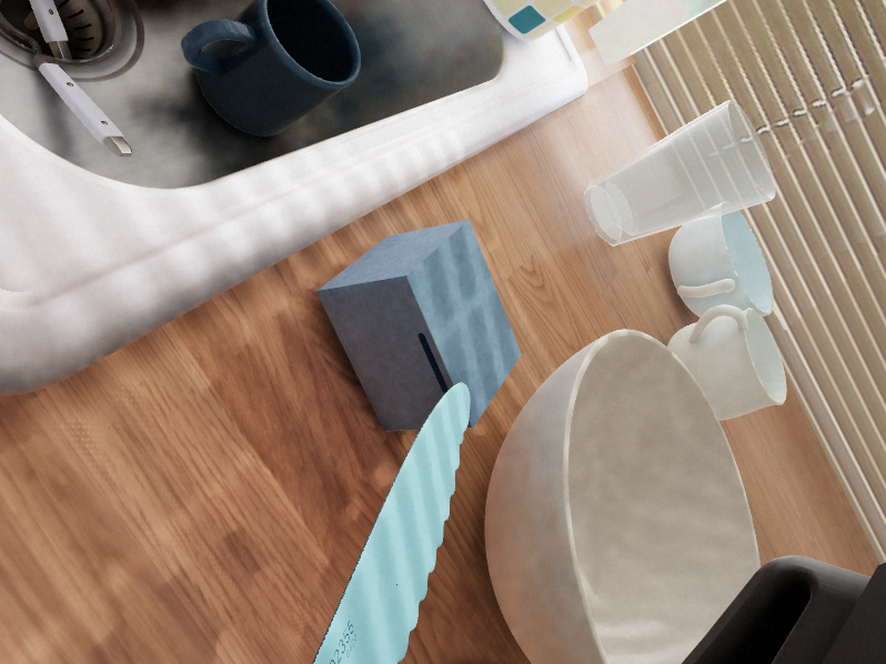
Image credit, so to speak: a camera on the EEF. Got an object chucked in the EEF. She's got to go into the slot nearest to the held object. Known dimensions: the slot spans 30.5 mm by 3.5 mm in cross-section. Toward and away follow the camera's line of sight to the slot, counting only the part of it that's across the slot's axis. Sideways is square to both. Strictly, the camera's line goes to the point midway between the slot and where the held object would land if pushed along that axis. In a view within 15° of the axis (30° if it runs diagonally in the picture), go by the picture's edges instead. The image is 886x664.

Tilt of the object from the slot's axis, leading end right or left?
Left
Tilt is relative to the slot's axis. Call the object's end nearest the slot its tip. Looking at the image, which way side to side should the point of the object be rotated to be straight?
Right
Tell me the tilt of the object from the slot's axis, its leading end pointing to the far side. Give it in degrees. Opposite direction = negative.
14
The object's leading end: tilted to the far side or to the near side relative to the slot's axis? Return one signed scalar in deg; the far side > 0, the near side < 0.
14
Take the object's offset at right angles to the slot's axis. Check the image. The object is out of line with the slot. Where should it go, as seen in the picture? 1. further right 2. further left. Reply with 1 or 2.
2
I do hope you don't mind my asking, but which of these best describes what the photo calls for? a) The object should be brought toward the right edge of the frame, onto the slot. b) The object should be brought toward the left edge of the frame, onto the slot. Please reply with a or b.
b
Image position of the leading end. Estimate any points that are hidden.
(467, 390)
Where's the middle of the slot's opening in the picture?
(433, 363)
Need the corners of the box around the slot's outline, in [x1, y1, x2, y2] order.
[418, 333, 448, 393]
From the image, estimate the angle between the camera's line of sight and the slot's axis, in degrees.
46
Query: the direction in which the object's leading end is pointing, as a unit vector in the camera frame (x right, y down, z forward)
[0.14, -0.33, 0.93]
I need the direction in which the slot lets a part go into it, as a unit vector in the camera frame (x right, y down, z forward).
[0.36, -0.43, 0.83]
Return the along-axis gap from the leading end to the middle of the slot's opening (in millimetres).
3.3
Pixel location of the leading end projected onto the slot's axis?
(429, 368)
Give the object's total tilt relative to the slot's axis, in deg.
15
